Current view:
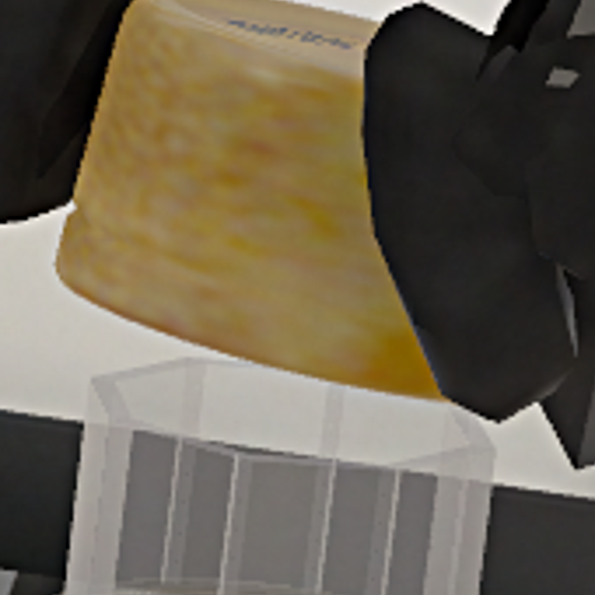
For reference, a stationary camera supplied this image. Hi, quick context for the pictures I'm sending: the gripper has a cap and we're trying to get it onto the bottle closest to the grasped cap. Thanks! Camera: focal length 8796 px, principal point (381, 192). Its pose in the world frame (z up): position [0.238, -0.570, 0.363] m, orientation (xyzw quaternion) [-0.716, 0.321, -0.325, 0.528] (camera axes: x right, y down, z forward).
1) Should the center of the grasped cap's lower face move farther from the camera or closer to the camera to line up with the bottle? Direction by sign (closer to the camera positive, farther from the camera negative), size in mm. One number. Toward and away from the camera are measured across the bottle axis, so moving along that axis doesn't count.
5
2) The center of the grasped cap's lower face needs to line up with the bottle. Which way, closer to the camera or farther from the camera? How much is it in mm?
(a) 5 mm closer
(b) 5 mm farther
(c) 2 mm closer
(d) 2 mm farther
a
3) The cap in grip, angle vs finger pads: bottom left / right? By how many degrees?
Right, 1°
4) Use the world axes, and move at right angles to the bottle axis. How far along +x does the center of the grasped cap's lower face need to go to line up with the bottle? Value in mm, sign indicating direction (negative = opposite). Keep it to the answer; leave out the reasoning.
-4
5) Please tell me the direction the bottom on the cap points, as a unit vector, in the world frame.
[-0.15, 0.05, -0.99]
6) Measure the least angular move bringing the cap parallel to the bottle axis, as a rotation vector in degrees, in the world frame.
[-3, -8, 0]
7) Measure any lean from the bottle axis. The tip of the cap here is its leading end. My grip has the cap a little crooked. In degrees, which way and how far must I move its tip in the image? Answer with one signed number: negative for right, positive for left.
-7°
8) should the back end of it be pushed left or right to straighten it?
left
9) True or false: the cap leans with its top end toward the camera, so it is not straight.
False
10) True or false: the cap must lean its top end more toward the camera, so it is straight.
True
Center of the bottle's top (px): (290, 411)
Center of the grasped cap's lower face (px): (298, 334)
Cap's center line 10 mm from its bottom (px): (341, 167)
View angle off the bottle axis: 75°
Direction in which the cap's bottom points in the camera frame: [-0.25, 0.96, 0.13]
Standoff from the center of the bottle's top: 3 mm
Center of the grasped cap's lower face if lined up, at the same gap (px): (297, 357)
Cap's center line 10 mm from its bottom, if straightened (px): (319, 166)
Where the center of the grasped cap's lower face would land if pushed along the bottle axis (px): (291, 388)
